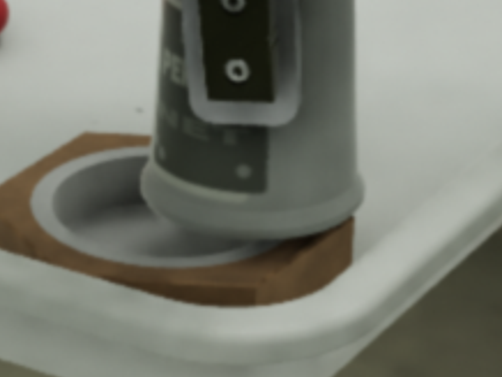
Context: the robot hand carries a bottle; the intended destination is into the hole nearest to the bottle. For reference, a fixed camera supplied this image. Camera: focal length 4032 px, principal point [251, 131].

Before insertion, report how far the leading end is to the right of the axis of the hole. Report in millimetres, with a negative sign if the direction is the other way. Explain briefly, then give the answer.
Leading end at [252, 192], hole at [166, 205]
Gap along the axis ≈ 3.0 mm
Pushed straight in, it lands at [252, 205]
Its miss has a component of 85.5 px right
Scale that way ≈ 4.98 px/mm
Offset = 85.5 / 4.98 = 17.2 mm
=> 17.2
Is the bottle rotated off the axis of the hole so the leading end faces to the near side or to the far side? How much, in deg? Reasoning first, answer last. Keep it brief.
Leading end at [252, 192]
10 mm back along its center line: [254, 147]
If it were straight, that would be at [254, 147]
The difference has a component of 0.4 px to the far side
At about 2.17 px/mm, that's 0.4 / 2.17 = 0.2 mm
Its rear end leans asin(0.2 / 10) = 1° that way, so its leading end points to the near side
=> near side, 1°
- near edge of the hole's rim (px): [163, 257]
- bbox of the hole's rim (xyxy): [51, 155, 281, 257]
